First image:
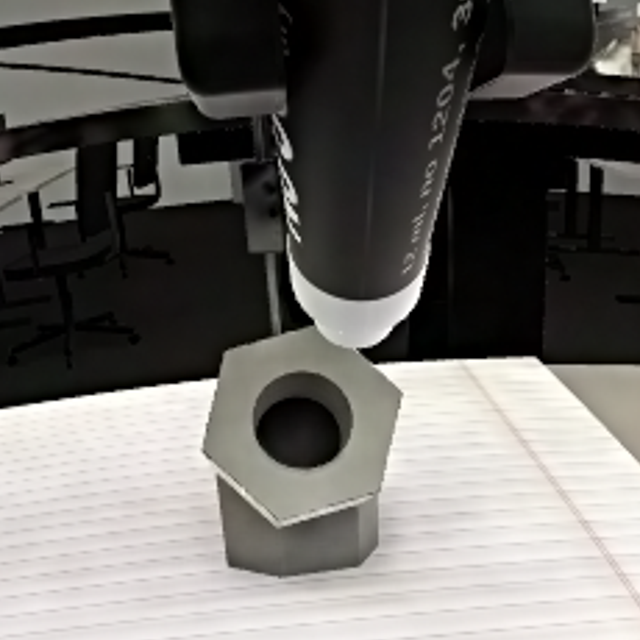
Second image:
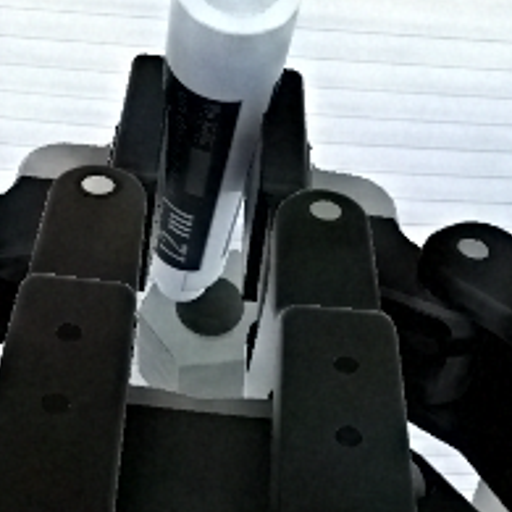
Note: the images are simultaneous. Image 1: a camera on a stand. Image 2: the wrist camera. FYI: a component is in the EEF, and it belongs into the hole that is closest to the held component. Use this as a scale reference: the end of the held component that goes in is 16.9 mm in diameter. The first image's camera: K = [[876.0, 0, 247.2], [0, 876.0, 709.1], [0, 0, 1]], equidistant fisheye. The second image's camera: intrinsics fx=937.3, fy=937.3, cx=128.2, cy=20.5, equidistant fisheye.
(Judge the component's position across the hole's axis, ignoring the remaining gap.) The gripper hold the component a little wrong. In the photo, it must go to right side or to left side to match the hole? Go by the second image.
Right side
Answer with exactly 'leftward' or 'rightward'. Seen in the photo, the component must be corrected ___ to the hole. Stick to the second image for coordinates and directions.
rightward
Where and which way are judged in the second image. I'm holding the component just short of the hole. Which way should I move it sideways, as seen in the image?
Right.
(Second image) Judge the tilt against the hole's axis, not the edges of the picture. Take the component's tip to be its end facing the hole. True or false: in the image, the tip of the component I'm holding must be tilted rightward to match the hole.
True
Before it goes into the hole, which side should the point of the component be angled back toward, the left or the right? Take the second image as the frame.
It should be angled back toward the right.
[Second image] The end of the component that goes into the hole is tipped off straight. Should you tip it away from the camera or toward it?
toward
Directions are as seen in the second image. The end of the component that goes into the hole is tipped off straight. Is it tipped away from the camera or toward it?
away
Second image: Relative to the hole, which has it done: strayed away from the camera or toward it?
toward
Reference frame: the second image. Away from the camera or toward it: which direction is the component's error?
Toward the camera.
